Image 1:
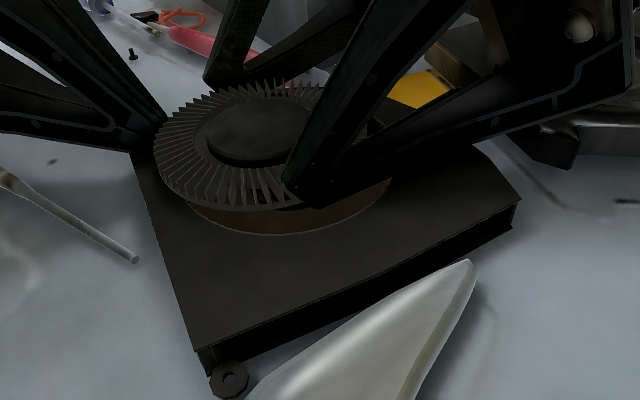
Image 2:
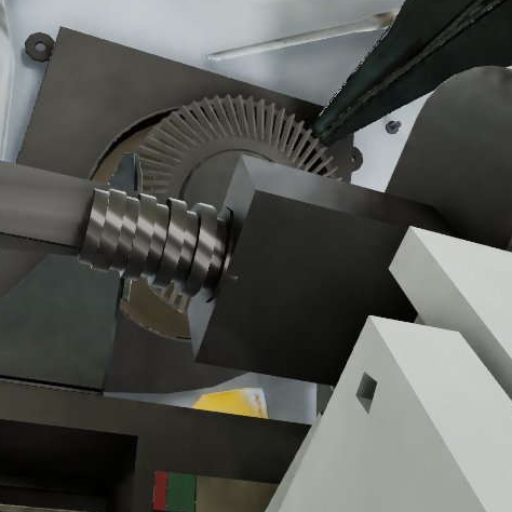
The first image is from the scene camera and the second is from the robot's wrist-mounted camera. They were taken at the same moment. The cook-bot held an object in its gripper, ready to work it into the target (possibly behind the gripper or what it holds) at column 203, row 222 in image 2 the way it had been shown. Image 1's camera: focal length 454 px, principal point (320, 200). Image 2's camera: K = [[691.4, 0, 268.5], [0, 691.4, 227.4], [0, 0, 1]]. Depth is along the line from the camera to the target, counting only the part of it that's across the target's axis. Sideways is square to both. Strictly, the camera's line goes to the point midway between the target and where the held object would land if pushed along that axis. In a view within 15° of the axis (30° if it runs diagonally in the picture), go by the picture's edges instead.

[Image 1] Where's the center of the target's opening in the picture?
(288, 155)
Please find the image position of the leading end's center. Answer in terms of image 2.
(235, 211)
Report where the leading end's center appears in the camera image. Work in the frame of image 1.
(263, 141)
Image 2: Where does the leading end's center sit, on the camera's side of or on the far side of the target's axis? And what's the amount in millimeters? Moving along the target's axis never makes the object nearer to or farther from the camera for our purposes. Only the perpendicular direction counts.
far side, 8 mm
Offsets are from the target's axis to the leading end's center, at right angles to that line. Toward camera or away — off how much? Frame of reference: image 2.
8 mm away from the camera.
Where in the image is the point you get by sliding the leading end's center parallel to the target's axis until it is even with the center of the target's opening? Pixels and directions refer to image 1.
(264, 147)
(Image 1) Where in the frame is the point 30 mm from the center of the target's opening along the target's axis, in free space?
(274, 53)
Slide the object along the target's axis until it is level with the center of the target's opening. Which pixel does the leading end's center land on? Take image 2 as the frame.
(233, 212)
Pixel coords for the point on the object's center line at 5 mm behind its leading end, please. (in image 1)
(260, 126)
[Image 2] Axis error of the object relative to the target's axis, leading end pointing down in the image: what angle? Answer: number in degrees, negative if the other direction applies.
-1.6
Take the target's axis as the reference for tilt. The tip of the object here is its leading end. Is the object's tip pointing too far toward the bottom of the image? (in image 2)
No
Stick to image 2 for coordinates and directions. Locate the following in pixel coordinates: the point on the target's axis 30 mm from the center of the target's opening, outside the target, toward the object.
(232, 204)
